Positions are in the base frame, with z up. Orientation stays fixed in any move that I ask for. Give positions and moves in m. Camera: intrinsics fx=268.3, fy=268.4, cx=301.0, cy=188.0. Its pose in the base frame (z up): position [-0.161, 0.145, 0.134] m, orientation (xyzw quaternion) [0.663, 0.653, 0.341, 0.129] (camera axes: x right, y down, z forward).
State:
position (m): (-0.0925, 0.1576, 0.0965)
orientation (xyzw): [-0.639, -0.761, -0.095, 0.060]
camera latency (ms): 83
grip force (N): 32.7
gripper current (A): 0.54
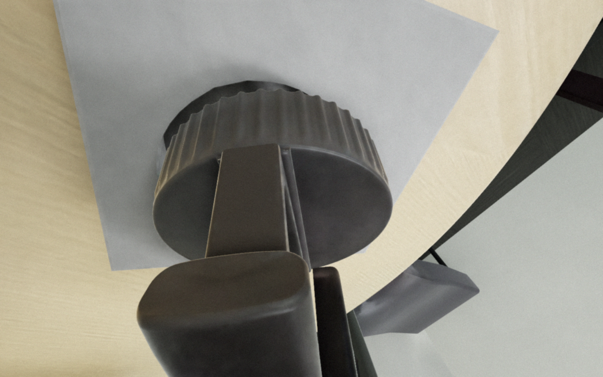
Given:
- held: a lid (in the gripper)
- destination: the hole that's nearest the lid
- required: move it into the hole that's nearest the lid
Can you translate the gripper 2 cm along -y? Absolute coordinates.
(-0.0925, 0.1376, 0.0965)

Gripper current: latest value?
0.54 A

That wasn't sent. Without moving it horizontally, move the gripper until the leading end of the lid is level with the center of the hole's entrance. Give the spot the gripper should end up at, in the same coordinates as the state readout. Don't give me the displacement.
(-0.0925, 0.1576, 0.0832)
